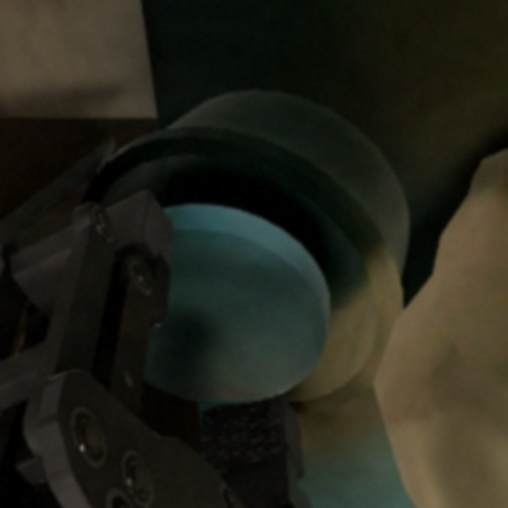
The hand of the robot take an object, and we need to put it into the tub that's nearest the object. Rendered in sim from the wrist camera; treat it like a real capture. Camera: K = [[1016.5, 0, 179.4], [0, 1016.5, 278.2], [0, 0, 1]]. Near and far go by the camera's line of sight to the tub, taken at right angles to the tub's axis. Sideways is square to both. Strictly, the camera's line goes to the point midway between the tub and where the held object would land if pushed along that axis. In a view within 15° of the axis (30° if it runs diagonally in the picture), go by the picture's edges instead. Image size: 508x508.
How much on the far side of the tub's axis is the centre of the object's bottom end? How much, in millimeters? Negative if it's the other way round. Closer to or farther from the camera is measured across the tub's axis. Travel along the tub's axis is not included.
-11.1

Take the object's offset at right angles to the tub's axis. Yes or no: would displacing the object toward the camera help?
No

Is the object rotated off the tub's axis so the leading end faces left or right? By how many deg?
left, 13°

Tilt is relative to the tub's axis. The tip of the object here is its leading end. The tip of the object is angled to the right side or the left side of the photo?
It is angled to the left side.

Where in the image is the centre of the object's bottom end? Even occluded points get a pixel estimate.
(215, 290)

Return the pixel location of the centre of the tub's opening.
(227, 287)

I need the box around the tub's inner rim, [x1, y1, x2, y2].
[93, 156, 377, 401]

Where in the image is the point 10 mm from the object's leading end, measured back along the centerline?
(205, 326)

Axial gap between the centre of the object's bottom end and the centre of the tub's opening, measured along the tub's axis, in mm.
13.0 mm

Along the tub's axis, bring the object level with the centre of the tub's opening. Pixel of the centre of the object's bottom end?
(241, 250)

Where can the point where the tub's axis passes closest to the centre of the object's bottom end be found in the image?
(201, 327)

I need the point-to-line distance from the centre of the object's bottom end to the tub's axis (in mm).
11.2 mm
